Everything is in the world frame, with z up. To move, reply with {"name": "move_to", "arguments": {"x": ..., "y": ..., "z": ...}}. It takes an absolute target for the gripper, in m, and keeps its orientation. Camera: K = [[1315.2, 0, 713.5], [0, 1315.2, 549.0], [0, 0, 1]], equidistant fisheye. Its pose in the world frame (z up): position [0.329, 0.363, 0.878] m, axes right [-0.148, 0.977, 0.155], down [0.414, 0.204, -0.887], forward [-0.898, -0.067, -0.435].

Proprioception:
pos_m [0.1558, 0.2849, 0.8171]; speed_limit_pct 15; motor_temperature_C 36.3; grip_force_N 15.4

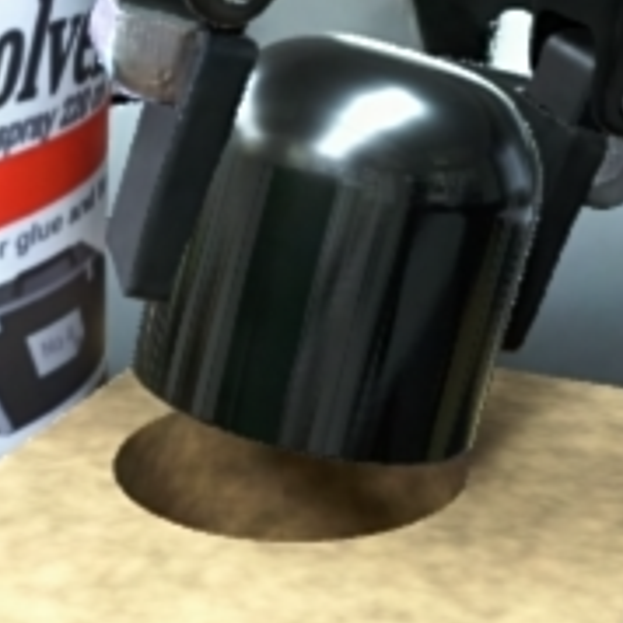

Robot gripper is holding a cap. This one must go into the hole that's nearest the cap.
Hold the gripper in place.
{"name": "move_to", "arguments": {"x": 0.1558, "y": 0.2849, "z": 0.8171}}
